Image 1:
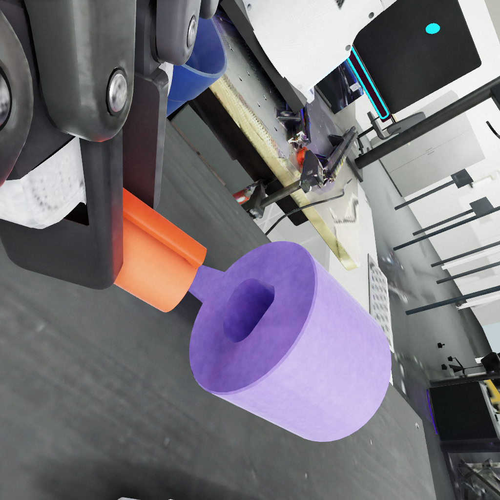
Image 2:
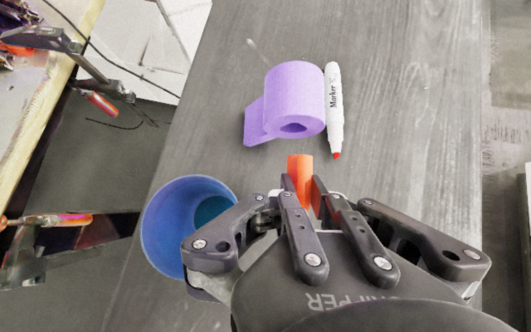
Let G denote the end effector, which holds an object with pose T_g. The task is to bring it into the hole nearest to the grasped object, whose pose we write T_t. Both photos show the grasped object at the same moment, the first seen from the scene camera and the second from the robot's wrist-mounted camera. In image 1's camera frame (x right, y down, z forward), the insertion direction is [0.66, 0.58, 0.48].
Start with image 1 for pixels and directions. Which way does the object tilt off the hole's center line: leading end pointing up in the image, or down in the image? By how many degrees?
up, 1.9°
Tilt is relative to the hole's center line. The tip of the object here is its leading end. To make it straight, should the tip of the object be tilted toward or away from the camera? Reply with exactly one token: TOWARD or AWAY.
AWAY
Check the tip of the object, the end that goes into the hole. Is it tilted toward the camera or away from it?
Toward the camera
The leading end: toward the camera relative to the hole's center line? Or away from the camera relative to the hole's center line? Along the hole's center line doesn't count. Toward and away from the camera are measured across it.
toward
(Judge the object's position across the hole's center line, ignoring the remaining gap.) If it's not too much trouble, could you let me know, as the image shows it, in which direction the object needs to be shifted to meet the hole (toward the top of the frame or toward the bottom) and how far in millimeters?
Toward the top of the frame, 3.4 mm
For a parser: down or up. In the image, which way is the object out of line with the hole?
down
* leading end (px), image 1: [183, 276]
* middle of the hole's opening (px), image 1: [245, 307]
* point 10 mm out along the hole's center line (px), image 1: [224, 291]
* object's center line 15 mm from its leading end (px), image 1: [136, 246]
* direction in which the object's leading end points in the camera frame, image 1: [0.70, 0.56, 0.45]
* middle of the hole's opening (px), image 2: [293, 128]
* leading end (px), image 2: [299, 156]
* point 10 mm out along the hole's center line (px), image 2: [293, 138]
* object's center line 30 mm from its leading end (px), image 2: [299, 190]
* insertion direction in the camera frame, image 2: [0.03, -0.98, 0.20]
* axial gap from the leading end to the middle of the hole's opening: 26.4 mm
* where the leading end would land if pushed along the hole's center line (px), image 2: [299, 128]
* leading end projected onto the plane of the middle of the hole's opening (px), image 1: [245, 320]
